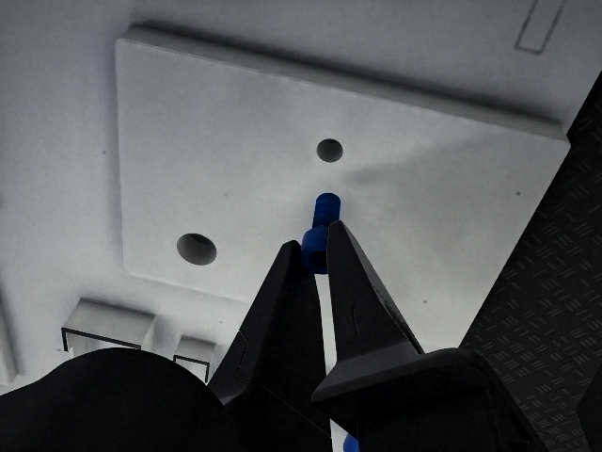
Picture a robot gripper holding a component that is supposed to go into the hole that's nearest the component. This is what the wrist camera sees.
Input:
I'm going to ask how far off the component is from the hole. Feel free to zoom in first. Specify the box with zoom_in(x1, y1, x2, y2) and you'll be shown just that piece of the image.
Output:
zoom_in(250, 110, 440, 300)
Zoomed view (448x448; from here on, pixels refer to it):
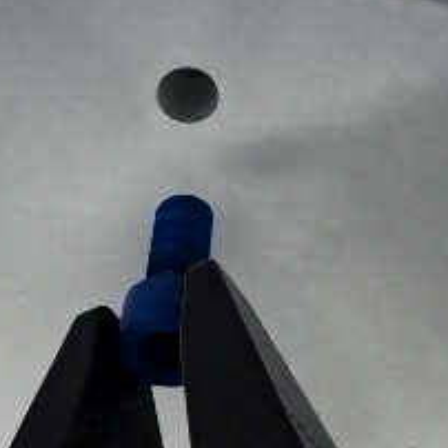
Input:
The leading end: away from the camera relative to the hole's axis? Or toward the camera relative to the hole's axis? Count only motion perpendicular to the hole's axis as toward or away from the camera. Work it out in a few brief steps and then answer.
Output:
Leading end at (184, 214), hole at (187, 96)
Gap along the axis ≈ 14.3 mm
Pushed straight in, it lands at (194, 161)
Its miss has a component of 63.2 px away from the camera
Scale that way ≈ 5.81 px/mm
Offset = 63.2 / 5.81 = 10.9 mm
So: Away
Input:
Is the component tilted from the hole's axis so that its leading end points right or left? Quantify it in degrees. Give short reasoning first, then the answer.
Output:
Leading end at (184, 214)
20 mm back along its center line: (172, 308)
If it were straight, that would be at (169, 301)
The difference has a component of 4.6 px right
At about 7.69 px/mm, that's 4.6 / 7.69 = 0.6 mm
Its back end leans asin(0.6 / 20) = 2° that way, so its leading end points left
So: Left, 2 degrees
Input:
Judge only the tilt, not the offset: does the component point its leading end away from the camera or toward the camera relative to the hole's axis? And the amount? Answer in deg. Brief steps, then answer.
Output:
If it were straight, the component would be seen about 35° from end-on
It's seen about 38° from end-on
Its back end leans 38 - 35 = 3° away from the camera, so its leading end points toward the camera
So: Toward, 3 degrees
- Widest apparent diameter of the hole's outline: 62 px
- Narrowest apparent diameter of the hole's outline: 53 px
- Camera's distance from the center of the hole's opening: 18.9 cm
